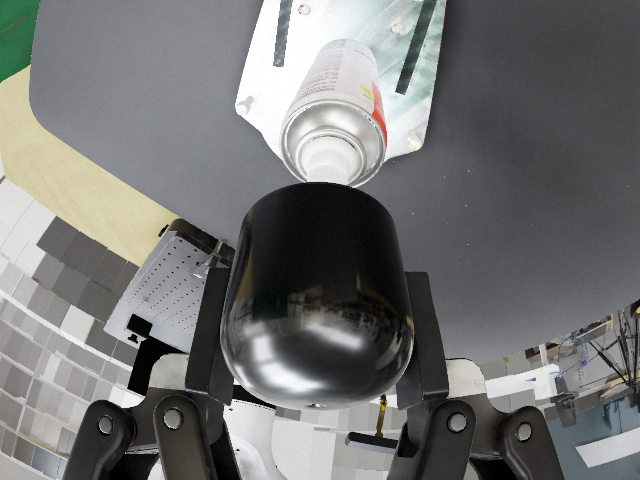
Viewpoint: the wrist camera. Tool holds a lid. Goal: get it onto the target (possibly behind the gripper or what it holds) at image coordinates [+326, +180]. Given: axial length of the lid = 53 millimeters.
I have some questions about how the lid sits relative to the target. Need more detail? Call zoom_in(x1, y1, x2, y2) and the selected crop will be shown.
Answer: zoom_in(160, 90, 480, 410)
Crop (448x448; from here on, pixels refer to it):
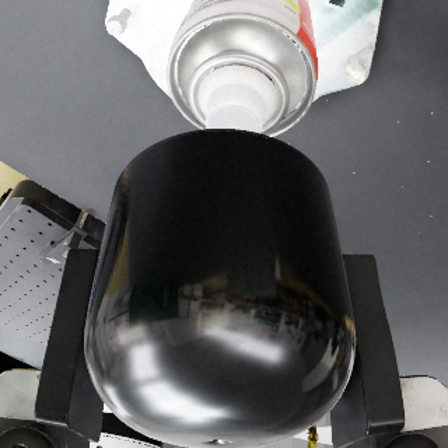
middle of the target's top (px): [233, 126]
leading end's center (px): [221, 216]
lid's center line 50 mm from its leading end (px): [218, 427]
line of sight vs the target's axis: 39°
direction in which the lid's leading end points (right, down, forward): [0.01, -0.74, 0.67]
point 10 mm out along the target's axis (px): [229, 149]
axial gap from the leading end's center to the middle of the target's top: 31.4 mm
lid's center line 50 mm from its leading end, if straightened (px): [189, 427]
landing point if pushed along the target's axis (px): [234, 133]
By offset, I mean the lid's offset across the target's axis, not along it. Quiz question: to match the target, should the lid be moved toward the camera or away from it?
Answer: Toward it
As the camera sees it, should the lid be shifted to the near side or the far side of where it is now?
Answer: the near side
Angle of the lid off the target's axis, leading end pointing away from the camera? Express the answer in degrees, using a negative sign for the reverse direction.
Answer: 2
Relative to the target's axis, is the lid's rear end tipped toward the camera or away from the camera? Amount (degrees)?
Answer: toward, 2°
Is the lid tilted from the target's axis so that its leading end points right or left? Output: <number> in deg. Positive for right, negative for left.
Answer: -6
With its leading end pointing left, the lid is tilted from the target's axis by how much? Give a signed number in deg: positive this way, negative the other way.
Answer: 6
